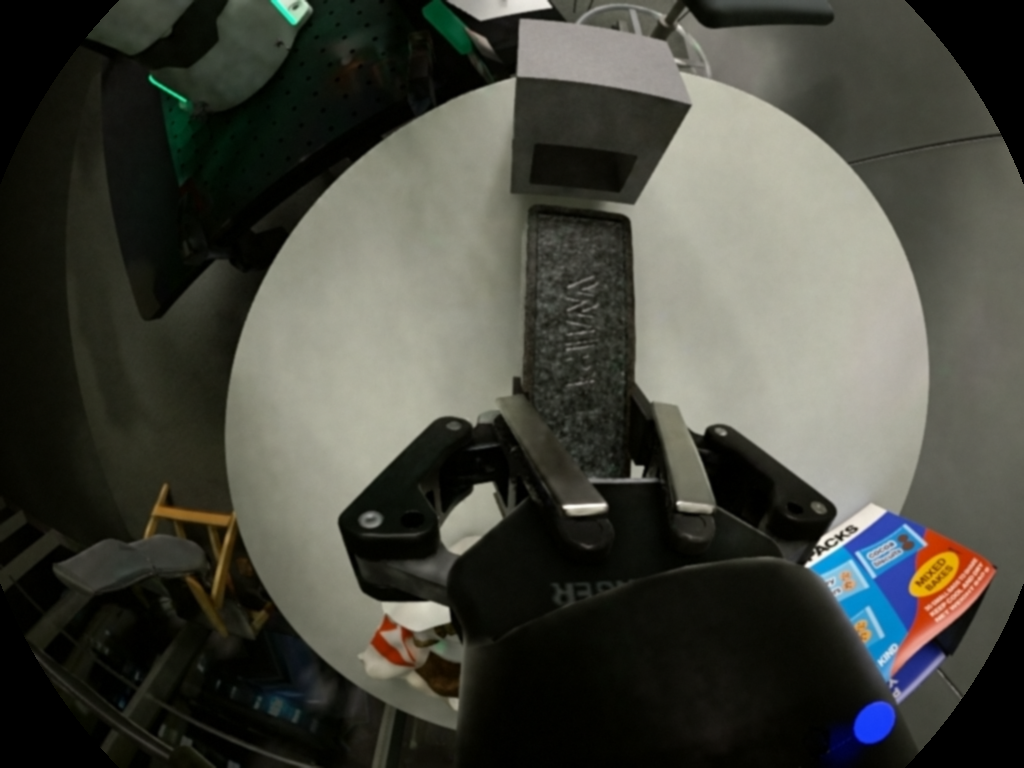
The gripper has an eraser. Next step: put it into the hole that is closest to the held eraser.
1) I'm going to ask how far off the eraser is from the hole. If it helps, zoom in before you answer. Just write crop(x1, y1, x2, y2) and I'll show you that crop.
crop(420, 70, 940, 590)
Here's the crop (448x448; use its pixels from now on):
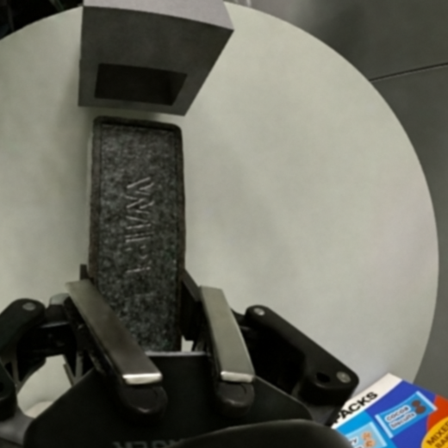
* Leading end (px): [132, 130]
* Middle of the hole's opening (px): [139, 85]
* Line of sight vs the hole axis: 50°
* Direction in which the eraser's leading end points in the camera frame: [0.03, -1.00, 0.04]
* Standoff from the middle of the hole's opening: 27.3 mm
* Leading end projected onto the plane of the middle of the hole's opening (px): [130, 94]
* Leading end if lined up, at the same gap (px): [141, 122]
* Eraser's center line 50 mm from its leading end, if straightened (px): [134, 212]
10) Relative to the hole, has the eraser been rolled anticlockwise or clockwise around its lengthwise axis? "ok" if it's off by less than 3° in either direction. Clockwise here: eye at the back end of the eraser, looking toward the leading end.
ok
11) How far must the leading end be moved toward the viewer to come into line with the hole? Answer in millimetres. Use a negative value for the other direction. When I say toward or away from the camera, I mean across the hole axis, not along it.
+8.2
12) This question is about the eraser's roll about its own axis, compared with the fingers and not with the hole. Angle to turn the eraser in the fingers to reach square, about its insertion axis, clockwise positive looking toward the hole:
-2°
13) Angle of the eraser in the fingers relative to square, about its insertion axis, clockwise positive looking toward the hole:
+2°
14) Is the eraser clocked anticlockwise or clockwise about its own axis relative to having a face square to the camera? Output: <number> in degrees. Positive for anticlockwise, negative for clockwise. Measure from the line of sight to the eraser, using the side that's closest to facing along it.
-13
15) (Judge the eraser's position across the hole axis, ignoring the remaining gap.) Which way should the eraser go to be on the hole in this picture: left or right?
right
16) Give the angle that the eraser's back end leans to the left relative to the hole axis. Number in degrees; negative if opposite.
+1
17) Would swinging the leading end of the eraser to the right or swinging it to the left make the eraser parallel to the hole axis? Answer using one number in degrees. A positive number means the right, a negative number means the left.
-1
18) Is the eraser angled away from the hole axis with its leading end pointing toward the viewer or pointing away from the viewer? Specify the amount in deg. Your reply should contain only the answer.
Toward, 5°
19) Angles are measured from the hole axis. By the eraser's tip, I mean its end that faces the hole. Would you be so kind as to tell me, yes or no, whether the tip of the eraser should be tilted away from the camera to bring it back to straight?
Yes
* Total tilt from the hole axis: 5°
